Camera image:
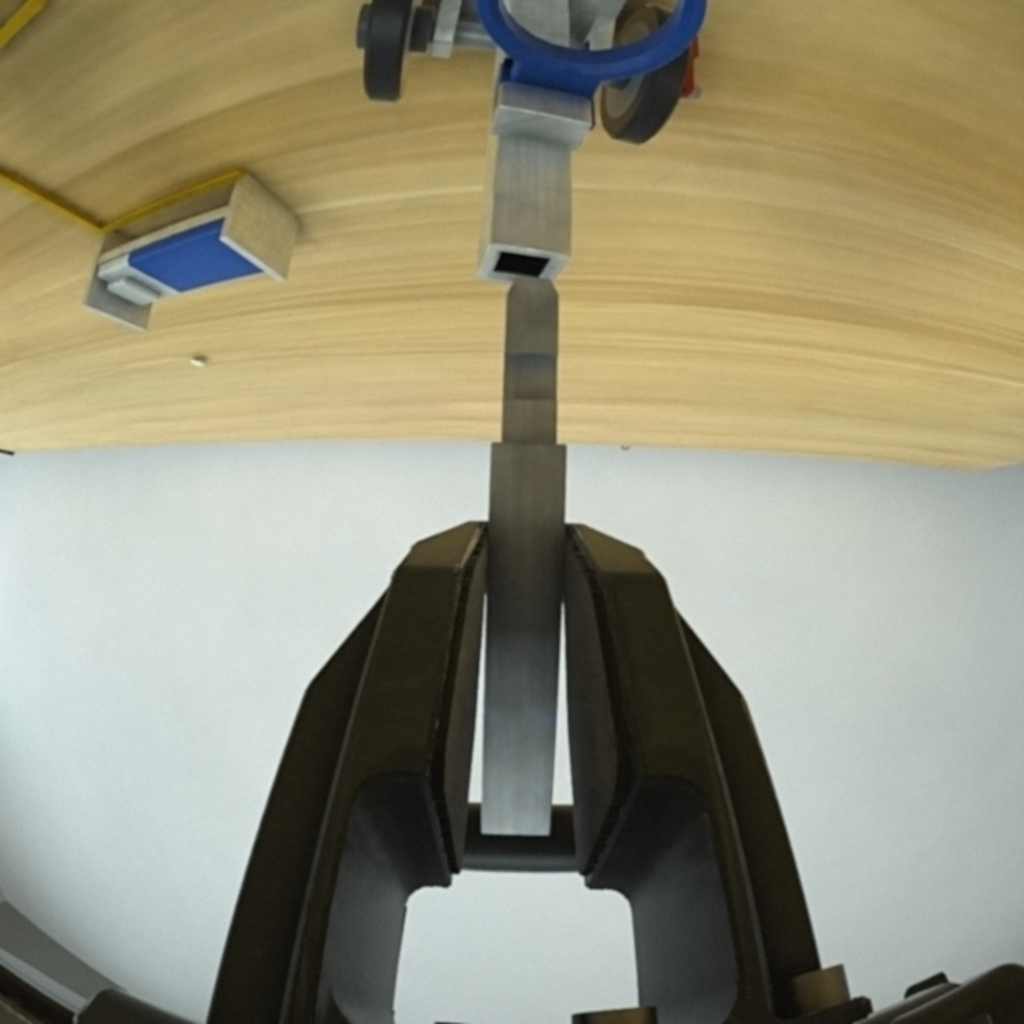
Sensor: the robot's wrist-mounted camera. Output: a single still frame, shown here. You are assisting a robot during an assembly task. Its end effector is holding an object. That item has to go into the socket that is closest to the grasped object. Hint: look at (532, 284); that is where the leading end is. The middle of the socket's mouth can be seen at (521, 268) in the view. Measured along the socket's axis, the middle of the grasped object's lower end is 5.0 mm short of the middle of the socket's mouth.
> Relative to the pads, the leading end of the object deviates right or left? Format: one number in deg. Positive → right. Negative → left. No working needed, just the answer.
0

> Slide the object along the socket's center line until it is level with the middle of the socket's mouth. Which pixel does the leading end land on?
(533, 261)

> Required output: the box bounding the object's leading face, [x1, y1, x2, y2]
[511, 274, 553, 293]

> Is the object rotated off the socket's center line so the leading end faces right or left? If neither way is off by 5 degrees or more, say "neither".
neither

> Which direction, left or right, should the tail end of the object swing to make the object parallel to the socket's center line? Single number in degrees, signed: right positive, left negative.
-1

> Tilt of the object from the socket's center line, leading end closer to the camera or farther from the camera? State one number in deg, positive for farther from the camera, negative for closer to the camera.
0

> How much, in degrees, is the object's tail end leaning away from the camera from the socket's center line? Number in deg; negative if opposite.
0

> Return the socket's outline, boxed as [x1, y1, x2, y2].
[489, 252, 555, 283]

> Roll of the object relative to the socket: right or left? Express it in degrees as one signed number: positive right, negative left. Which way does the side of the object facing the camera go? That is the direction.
-13

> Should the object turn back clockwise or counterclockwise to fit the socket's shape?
clockwise

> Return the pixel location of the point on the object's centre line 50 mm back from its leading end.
(524, 566)

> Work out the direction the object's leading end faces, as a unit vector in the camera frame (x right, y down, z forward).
[0.03, -1.00, 0.03]

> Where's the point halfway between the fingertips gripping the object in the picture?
(525, 533)

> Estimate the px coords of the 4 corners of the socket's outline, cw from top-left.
(500, 252), (555, 260), (540, 283), (489, 276)

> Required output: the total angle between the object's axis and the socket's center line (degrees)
1 degree
